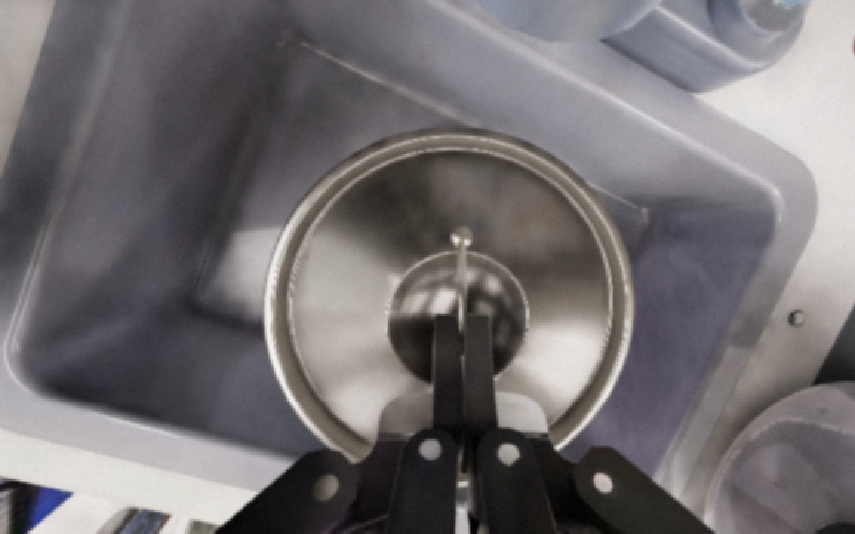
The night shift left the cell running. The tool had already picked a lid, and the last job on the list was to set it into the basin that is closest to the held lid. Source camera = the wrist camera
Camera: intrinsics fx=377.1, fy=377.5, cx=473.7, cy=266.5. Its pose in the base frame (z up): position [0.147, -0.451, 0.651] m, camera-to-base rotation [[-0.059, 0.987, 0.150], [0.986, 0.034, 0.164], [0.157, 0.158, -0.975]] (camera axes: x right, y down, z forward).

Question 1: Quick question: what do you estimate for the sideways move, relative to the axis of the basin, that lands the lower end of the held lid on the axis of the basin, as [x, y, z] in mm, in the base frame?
[-11.5, -3.4, 0.0]
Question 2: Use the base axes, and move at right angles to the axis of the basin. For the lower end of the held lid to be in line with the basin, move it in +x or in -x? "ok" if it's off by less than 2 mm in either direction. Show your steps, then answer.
Move right ≈ -2.7 mm, along [-0.06, 1.00, 0.00]
Move down in the image ≈ -11.6 mm, along [1.00, 0.06, 0.00]
x: -2.7 × -0.06 + -11.6 × 1.0 = -11.4 mm
Answer: -x
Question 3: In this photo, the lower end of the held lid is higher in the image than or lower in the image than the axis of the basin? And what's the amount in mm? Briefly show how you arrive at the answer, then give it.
Leading end at x=456, y=313, basin at x=448, y=279
Gap along the axis ≈ 2.2 mm
Pushed straight in, it lands at x=456, y=311
Its miss has a component of 32.6 px down in the image
Scale that way ≈ 2.8 px/mm
Offset = 32.6 / 2.8 = 11.6 mm
Answer: Lower, 11.6 mm
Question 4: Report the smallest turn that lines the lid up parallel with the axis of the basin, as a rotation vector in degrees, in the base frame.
[-3, 0, 0]
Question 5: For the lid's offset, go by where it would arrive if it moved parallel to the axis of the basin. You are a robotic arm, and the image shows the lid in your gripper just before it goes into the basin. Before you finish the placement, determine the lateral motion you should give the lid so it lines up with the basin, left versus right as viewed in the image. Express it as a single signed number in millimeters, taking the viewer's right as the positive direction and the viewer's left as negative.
-2.7 mm
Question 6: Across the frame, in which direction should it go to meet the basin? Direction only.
left
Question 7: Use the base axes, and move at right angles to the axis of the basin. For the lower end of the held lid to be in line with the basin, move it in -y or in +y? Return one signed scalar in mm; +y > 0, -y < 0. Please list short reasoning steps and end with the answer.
Move right ≈ -2.7 mm, along [-0.06, 1.00, 0.00]
Move down in the image ≈ -11.6 mm, along [1.00, 0.06, 0.00]
y: -2.7 × 1.0 + -11.6 × 0.06 = -3.4 mm
Answer: -3.4
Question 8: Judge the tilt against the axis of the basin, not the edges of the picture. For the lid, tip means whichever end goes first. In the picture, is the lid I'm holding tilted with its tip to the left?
No
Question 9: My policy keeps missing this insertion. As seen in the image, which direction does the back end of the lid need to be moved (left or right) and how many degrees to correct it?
Right, 3 degrees
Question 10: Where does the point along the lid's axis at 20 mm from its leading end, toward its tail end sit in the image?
x=460, y=331
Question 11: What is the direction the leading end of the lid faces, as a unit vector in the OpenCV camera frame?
[-0.10, -0.15, 0.98]
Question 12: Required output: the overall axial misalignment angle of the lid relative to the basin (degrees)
3 deg
